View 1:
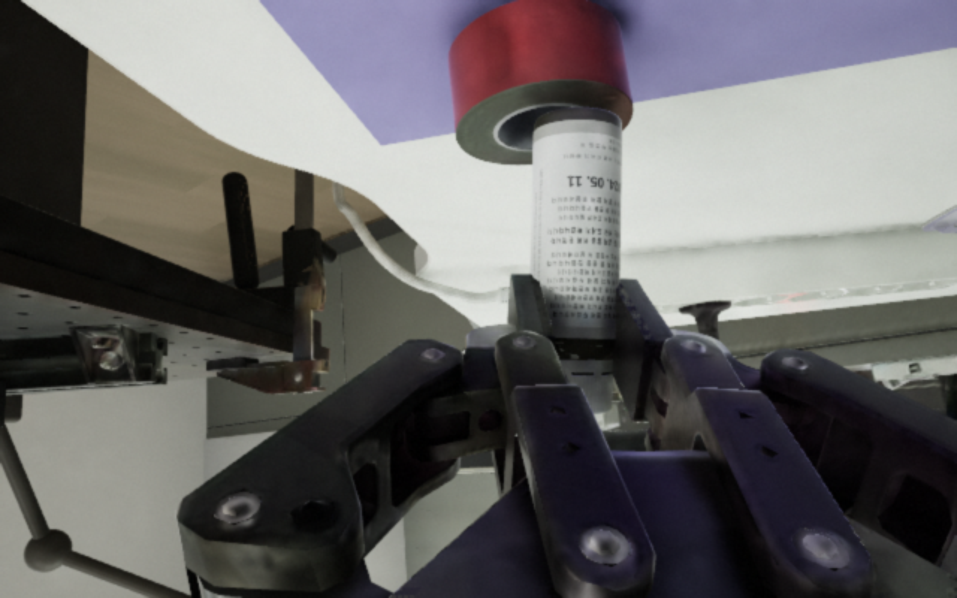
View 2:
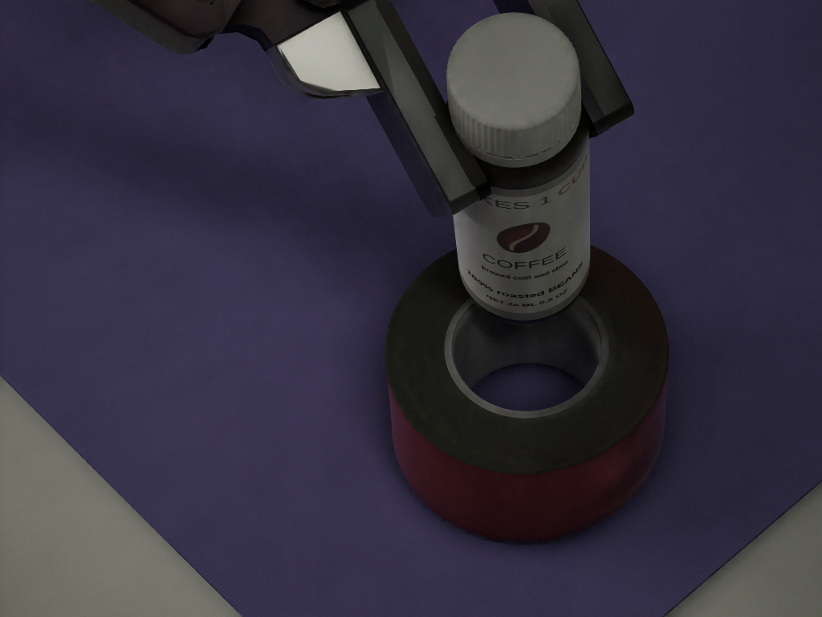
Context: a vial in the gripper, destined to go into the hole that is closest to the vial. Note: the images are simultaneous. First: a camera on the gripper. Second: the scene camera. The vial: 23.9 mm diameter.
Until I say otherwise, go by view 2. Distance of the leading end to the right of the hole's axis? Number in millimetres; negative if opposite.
0

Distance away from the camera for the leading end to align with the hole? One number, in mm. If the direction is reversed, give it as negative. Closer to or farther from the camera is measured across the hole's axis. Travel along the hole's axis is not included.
-14

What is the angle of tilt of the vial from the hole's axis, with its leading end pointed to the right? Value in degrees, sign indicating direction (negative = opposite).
1.0

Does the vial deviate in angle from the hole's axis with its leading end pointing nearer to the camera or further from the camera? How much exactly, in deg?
Further, 11.1°
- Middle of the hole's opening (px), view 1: [543, 129]
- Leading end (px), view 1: [577, 120]
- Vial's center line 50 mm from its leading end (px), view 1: [573, 303]
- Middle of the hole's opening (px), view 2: [526, 346]
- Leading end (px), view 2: [524, 267]
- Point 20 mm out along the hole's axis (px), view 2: [525, 284]
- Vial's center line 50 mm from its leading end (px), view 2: [517, 147]
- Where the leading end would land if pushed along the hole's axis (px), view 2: [524, 281]
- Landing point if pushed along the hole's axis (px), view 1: [575, 106]
